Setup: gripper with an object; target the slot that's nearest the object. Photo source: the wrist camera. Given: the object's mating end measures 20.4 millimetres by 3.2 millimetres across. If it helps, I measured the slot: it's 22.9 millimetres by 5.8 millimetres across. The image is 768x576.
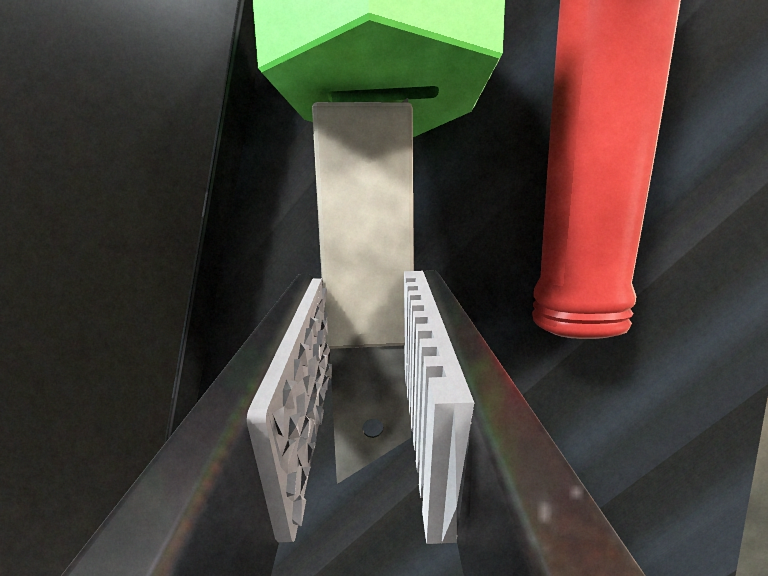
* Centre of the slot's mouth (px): (382, 95)
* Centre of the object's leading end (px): (364, 96)
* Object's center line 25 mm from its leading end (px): (365, 226)
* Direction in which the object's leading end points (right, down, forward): [0.00, -0.99, -0.17]
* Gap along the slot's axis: 0.0016 m
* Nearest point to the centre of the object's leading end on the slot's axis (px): (382, 103)
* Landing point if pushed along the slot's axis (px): (364, 88)
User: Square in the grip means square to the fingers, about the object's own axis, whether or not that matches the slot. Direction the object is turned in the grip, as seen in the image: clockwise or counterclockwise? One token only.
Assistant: clockwise
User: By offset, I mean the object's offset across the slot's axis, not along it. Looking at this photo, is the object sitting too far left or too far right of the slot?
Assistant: It's sitting too far left.
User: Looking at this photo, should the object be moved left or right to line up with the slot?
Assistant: It should be moved right.
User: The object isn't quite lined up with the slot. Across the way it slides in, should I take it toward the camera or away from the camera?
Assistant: away
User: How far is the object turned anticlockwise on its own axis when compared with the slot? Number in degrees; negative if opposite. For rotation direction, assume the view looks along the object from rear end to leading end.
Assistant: -8
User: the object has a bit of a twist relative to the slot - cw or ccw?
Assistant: cw
